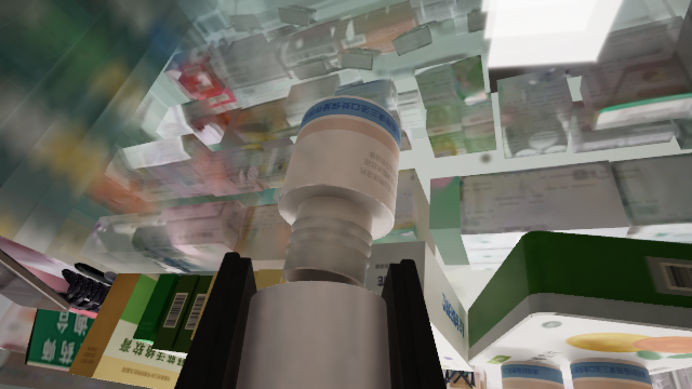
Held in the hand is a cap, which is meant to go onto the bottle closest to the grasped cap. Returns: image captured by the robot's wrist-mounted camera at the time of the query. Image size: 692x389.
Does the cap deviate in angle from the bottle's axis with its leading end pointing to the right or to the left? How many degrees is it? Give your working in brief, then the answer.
Leading end at [319, 305]
20 mm back along its center line: [315, 380]
If it were straight, that would be at [305, 379]
The difference has a component of 9.7 px to the right
At about 3.72 px/mm, that's 9.7 / 3.72 = 2.6 mm
Its back end leans asin(2.6 / 20) = 7° that way, so its leading end points to the left
Answer: 7 degrees left
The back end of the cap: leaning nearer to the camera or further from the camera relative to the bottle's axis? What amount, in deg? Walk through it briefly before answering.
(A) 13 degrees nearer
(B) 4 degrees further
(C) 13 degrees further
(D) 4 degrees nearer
If it were straight, the cap would be seen about 76° from end-on
It's seen about 72° from end-on
Its back end leans 76 - 72 = 4° nearer to the camera, so its leading end points further from the camera
Answer: D
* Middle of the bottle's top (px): [322, 283]
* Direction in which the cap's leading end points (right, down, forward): [0.01, -0.82, 0.58]
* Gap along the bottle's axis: 7.0 mm
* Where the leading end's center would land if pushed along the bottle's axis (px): [323, 283]
